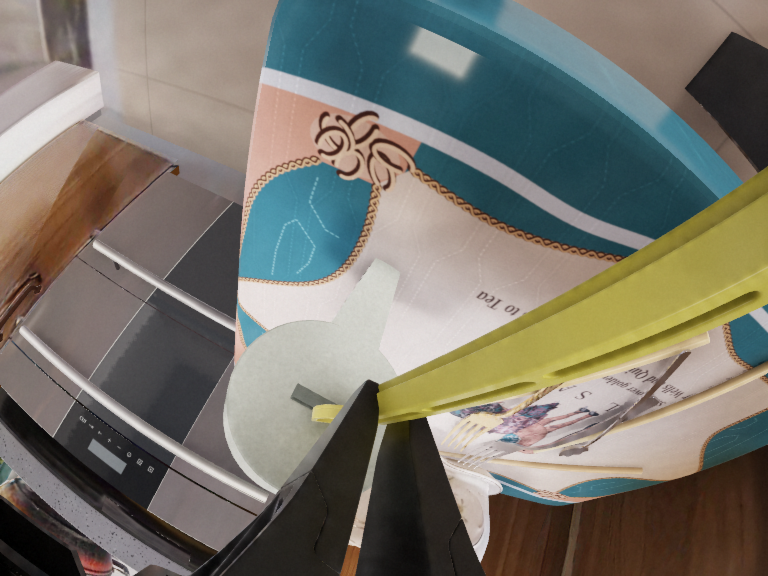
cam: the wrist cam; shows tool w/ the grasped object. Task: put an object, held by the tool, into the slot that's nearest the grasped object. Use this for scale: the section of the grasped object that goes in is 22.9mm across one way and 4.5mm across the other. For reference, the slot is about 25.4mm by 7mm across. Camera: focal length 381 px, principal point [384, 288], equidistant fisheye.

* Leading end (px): [337, 419]
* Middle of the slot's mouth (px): [323, 406]
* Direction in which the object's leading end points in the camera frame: [-0.38, 0.39, 0.84]
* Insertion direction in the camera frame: [-0.42, 0.48, 0.77]
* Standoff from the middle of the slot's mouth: 2.2 mm
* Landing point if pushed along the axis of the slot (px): [336, 420]
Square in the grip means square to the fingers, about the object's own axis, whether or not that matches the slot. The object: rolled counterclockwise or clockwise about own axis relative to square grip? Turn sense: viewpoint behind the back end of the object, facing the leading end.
Counterclockwise
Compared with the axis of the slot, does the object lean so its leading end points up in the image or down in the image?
Up
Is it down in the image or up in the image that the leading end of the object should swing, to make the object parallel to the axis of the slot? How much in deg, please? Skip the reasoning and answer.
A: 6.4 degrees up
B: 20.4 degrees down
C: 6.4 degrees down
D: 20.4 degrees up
C
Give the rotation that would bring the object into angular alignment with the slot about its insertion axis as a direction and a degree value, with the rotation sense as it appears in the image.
clockwise 18.4 deg
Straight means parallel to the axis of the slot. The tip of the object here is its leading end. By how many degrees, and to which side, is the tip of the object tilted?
2.3° to the right
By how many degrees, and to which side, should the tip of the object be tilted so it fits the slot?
2.3° to the left
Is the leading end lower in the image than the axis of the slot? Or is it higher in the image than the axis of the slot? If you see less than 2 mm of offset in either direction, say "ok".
Lower
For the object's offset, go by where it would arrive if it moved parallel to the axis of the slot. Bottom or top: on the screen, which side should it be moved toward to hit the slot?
top
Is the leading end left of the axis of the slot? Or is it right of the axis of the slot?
Right
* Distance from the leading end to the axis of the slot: 7.3 mm
